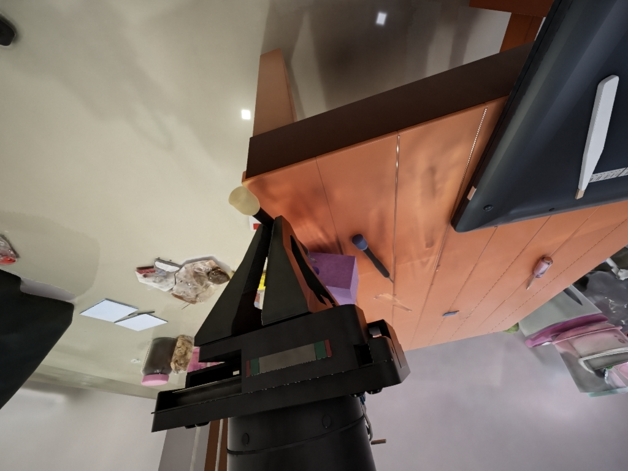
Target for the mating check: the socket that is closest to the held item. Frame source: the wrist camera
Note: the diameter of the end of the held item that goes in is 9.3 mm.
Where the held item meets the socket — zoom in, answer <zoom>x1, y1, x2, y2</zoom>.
<zoom>270, 230, 370, 330</zoom>
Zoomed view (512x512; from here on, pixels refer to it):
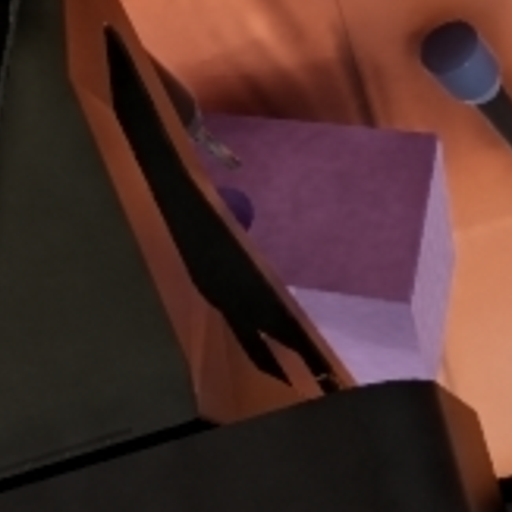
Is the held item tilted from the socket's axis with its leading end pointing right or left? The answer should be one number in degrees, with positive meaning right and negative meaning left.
+14
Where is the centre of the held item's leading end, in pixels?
(240, 169)
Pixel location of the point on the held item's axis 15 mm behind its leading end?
(206, 140)
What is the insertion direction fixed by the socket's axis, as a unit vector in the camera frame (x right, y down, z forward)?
[0.21, 0.62, 0.76]
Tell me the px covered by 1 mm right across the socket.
5.2
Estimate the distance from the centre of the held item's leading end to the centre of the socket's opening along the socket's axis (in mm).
14.1
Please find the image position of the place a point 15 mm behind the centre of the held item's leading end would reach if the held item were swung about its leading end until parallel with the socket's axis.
(222, 124)
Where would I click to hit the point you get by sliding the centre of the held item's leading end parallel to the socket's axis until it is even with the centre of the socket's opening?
(255, 207)
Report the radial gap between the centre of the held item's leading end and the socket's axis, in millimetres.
6.9
